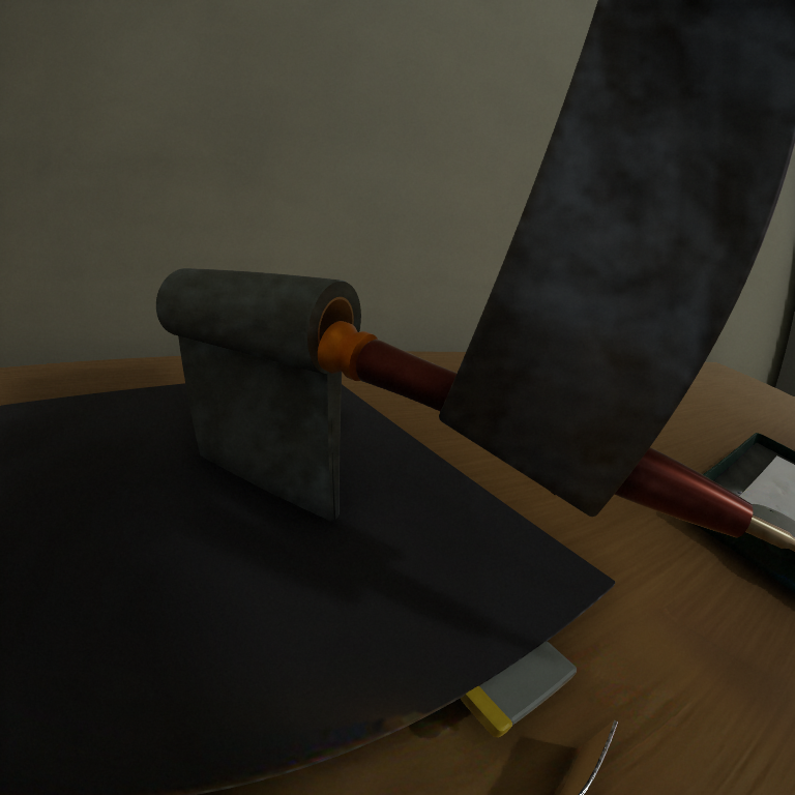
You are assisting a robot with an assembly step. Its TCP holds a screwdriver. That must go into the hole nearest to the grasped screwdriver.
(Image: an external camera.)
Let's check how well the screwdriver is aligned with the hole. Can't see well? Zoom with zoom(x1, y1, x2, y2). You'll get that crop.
zoom(230, 210, 490, 470)
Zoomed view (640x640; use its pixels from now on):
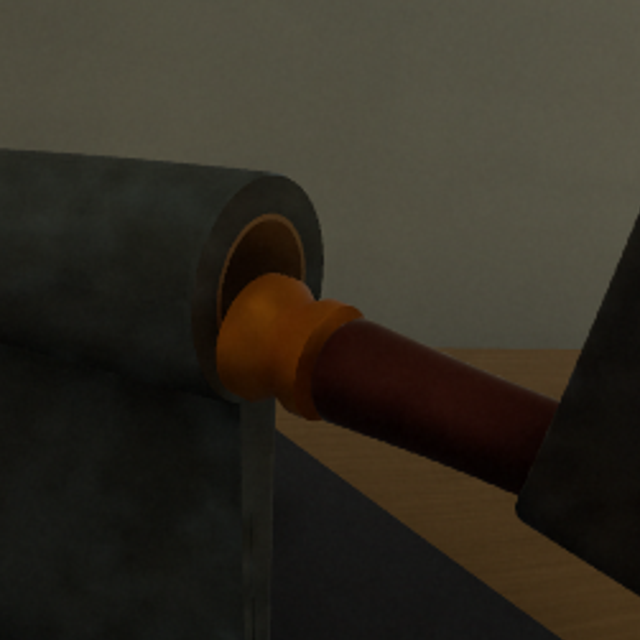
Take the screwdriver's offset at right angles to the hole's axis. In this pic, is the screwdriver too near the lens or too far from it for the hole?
Too near
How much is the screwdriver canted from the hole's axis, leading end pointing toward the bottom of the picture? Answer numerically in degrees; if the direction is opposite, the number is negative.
-7
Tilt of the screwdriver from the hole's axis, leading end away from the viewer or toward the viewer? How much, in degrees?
Away, 4 degrees
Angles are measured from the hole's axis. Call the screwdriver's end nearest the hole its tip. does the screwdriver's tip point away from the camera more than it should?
yes
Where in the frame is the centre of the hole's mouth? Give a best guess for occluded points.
(263, 290)
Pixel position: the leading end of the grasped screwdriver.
(255, 333)
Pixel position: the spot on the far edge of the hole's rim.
(299, 298)
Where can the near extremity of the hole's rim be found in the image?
(223, 280)
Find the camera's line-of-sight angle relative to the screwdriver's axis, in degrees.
54 degrees
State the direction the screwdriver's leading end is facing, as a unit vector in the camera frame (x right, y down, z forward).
[-0.83, -0.37, 0.42]
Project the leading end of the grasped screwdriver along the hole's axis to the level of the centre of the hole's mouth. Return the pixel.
(235, 328)
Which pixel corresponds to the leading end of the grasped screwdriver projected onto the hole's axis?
(283, 294)
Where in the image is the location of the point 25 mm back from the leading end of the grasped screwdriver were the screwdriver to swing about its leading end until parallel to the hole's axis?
(517, 392)
